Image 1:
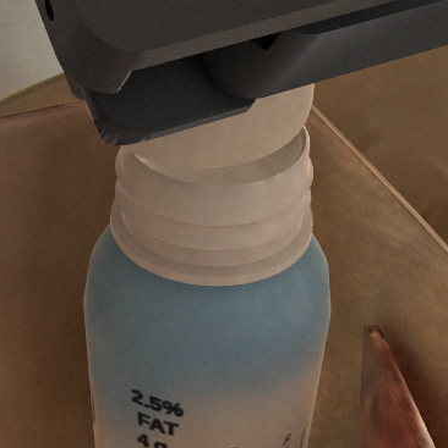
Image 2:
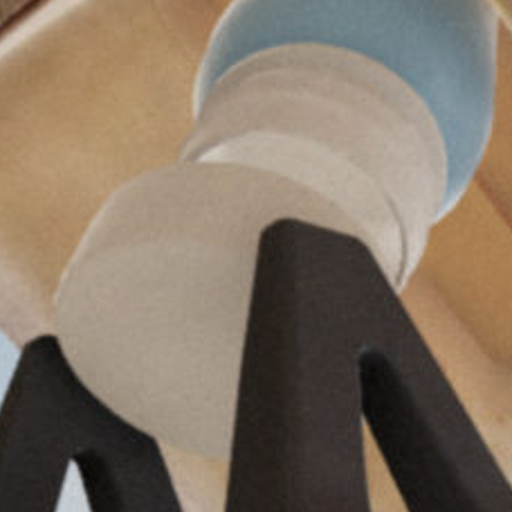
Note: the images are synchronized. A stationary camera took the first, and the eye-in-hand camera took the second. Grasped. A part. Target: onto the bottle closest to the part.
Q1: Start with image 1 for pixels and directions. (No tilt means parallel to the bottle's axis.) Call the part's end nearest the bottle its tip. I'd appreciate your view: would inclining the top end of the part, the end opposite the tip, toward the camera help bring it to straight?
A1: No
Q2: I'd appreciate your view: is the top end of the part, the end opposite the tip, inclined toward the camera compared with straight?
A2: Yes
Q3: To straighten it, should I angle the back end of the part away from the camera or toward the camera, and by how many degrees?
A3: Away from the camera, 7 degrees
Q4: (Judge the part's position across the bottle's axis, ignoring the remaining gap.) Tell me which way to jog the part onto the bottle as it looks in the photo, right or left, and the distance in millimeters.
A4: Right, 4 millimeters
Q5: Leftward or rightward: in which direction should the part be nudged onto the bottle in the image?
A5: Rightward
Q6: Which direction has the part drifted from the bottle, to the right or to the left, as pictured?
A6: It has drifted to the left.
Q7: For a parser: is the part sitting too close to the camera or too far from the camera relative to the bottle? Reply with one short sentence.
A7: It is too close to the camera.
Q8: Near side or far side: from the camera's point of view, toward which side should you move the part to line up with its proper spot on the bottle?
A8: Far side
